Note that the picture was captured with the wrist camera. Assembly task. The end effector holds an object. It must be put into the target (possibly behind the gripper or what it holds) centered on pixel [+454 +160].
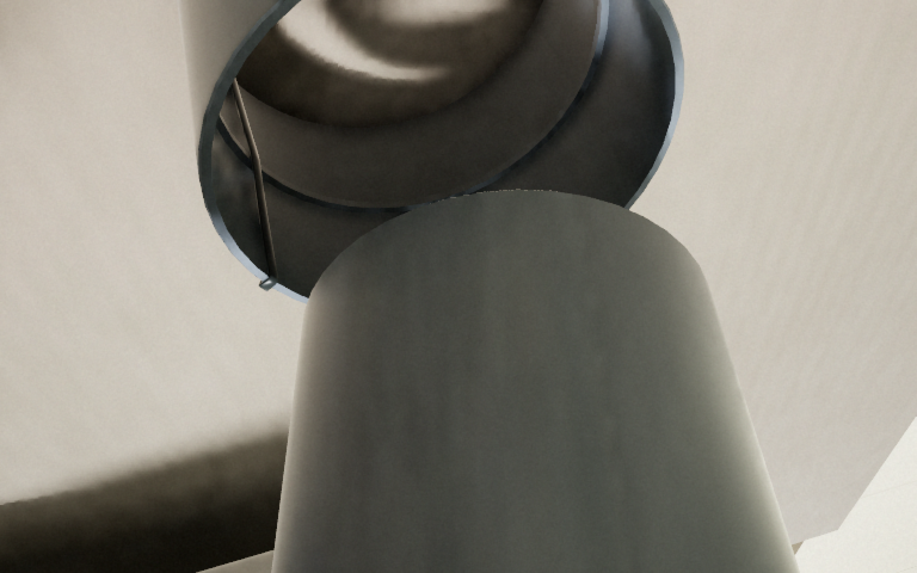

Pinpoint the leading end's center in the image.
[507, 339]

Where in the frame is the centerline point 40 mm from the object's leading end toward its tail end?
[527, 557]

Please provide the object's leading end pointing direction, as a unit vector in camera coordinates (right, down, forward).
[-0.03, -0.73, 0.68]

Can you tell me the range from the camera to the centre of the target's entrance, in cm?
15.6 cm

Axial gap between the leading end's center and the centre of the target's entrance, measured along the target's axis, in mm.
30 mm

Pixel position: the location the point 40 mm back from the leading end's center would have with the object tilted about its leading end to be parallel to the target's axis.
[592, 553]

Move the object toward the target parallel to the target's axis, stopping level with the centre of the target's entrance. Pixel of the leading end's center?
[459, 218]

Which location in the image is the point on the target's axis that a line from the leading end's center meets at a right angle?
[506, 283]

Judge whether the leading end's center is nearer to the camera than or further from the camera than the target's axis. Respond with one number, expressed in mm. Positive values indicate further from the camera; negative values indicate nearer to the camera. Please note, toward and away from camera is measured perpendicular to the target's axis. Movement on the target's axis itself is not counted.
15

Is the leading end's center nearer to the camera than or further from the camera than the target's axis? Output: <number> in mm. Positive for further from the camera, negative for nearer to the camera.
15

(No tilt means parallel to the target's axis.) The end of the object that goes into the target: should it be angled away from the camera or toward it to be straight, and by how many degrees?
Toward the camera, 7°

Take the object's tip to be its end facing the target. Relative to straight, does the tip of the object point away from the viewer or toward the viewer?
away

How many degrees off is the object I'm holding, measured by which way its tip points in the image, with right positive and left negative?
13°

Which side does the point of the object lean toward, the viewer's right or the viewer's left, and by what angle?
The viewer's right, 13°
